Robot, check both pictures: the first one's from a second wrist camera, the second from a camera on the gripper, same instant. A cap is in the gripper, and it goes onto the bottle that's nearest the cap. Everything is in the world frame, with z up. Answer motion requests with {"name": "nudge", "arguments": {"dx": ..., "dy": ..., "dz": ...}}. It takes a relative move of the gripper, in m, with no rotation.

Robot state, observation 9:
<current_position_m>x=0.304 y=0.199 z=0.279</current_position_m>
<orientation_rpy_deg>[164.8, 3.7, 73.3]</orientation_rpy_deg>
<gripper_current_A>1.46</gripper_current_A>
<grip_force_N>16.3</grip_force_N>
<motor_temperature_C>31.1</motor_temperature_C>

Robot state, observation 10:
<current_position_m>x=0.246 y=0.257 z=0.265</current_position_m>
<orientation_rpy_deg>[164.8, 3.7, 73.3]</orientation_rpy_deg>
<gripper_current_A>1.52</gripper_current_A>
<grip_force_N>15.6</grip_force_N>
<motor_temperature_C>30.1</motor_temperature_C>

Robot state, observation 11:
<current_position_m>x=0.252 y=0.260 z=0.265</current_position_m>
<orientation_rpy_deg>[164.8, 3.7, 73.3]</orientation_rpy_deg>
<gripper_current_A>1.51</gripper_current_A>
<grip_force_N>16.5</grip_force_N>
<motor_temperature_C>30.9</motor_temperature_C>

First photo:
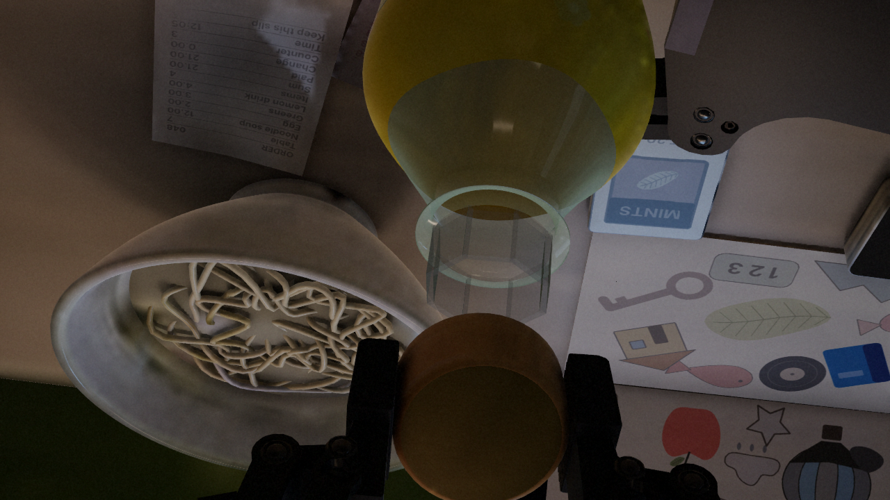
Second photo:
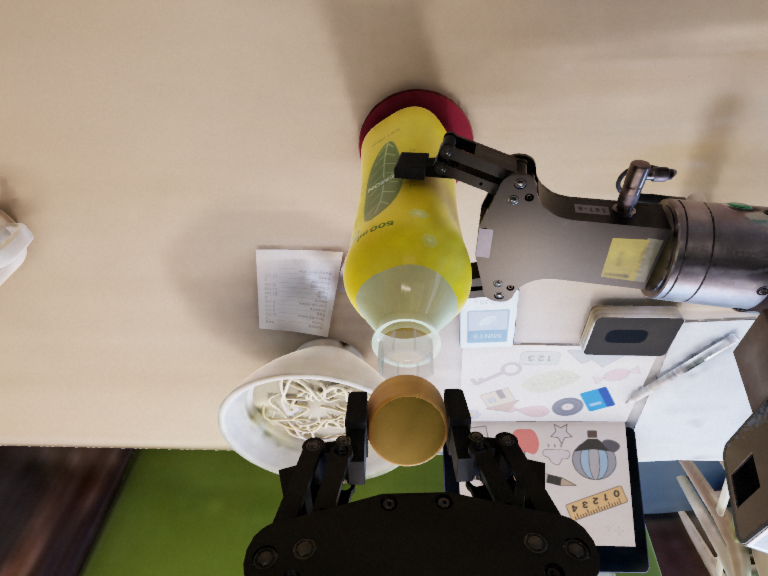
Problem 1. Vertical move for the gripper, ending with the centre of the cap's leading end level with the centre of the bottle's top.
{"name": "nudge", "arguments": {"dx": 0.000, "dy": 0.000, "dz": -0.021}}

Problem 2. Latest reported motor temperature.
30.9 C

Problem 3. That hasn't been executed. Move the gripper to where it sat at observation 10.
{"name": "nudge", "arguments": {"dx": -0.006, "dy": -0.003, "dz": 0.000}}

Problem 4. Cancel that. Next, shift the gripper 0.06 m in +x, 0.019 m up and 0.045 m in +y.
{"name": "nudge", "arguments": {"dx": 0.060, "dy": 0.045, "dz": 0.019}}
